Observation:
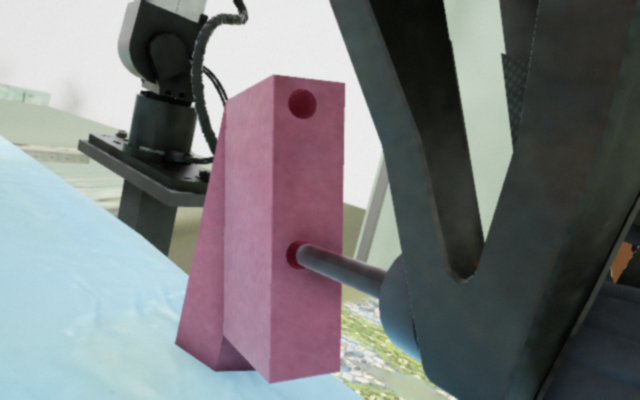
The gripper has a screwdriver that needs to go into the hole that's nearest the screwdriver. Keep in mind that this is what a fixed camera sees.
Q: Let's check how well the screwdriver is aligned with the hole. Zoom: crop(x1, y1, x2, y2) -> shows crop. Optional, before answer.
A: crop(250, 200, 350, 300)
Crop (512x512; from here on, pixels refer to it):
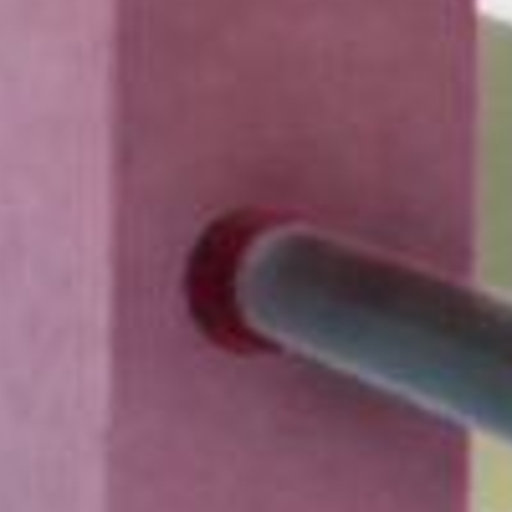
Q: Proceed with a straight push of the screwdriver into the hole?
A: Yes. It's lined up and straight, so slide it straight in.
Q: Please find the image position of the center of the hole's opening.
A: (258, 280)
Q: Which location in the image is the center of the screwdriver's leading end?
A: (277, 277)
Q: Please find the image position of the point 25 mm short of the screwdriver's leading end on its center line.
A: (487, 362)
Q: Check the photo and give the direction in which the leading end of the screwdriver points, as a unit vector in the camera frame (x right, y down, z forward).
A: [-0.41, -0.06, 0.91]
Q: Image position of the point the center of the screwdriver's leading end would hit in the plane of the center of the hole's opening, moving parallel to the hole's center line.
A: (262, 272)
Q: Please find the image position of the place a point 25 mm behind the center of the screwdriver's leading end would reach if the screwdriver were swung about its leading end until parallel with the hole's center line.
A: (498, 348)
